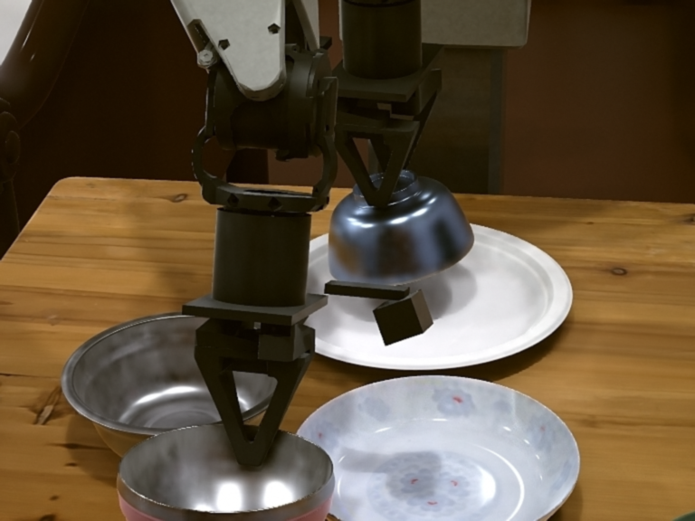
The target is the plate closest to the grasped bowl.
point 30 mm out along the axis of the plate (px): (417, 253)
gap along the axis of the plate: 17 mm
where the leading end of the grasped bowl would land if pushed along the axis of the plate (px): (401, 272)
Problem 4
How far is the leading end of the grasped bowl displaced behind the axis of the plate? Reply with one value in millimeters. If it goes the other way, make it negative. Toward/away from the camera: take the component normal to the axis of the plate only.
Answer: 25
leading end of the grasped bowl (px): (401, 253)
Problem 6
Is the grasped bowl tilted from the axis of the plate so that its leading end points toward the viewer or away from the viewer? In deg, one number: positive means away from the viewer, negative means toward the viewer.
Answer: -3.3
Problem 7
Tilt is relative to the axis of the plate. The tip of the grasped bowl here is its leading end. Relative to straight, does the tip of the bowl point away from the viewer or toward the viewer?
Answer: toward
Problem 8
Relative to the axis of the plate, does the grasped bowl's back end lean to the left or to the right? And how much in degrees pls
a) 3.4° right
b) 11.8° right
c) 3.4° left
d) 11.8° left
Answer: d
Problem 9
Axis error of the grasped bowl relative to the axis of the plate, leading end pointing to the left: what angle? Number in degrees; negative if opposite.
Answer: -11.8
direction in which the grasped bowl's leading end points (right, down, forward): [0.22, 0.89, 0.40]
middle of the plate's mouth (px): (417, 288)
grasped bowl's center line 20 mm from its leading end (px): (396, 230)
